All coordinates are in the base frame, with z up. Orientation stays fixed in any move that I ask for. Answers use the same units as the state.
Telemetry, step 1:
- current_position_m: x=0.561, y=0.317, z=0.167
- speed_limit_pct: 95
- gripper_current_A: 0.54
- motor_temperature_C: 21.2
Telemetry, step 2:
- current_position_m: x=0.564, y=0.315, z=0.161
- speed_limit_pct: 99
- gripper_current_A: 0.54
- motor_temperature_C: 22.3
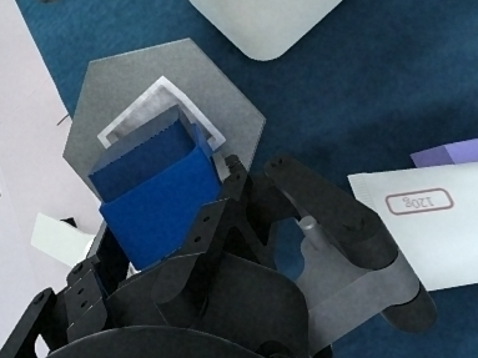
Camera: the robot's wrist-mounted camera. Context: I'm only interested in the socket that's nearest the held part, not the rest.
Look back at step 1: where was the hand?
x=0.561, y=0.317, z=0.167
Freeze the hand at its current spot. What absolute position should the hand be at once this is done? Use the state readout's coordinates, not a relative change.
x=0.564, y=0.315, z=0.161
